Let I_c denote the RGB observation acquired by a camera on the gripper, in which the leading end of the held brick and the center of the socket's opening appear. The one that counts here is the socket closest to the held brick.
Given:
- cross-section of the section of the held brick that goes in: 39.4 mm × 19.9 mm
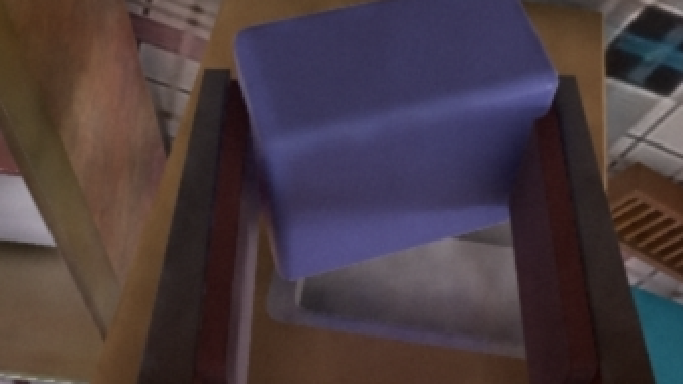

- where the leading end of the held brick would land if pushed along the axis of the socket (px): x=376, y=256
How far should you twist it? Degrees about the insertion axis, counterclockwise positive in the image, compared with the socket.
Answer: -26
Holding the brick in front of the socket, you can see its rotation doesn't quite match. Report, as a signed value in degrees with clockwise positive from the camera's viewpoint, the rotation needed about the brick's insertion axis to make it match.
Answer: +26 degrees
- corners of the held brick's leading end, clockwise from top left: x=253, y=181, x=472, y=127, x=514, y=223, x=282, y=287
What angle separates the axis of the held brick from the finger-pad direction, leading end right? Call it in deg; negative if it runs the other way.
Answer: 0
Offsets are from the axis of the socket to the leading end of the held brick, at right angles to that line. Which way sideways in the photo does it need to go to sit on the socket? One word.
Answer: right
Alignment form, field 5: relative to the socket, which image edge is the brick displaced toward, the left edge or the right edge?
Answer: Left edge
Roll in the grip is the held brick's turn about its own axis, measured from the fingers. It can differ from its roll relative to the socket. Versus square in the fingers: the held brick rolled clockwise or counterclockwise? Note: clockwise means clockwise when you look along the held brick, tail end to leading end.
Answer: counterclockwise
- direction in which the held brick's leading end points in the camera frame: [-0.07, 0.56, 0.82]
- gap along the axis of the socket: 18.1 mm
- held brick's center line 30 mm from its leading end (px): x=394, y=96
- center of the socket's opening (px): x=428, y=264
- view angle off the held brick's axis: 29°
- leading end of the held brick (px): x=383, y=202
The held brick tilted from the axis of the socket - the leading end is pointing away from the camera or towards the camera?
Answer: away
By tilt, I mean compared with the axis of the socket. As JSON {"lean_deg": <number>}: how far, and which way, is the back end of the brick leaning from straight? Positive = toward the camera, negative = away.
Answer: {"lean_deg": 3}
